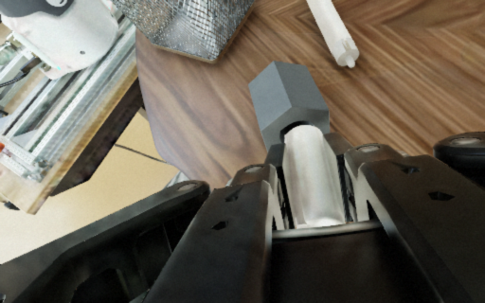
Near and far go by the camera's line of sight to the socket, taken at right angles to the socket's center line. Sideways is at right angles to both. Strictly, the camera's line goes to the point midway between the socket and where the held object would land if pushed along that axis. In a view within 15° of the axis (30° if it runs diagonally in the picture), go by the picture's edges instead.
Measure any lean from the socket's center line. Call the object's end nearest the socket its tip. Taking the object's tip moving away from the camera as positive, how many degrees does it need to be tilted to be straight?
-4°
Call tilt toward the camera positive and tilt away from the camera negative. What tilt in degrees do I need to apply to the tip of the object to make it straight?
+4°
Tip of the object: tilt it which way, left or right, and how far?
8° to the left
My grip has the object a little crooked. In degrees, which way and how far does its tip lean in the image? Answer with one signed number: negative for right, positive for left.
-8°
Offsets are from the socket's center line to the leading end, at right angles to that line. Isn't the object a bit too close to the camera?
Yes
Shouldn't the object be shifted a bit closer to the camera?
No
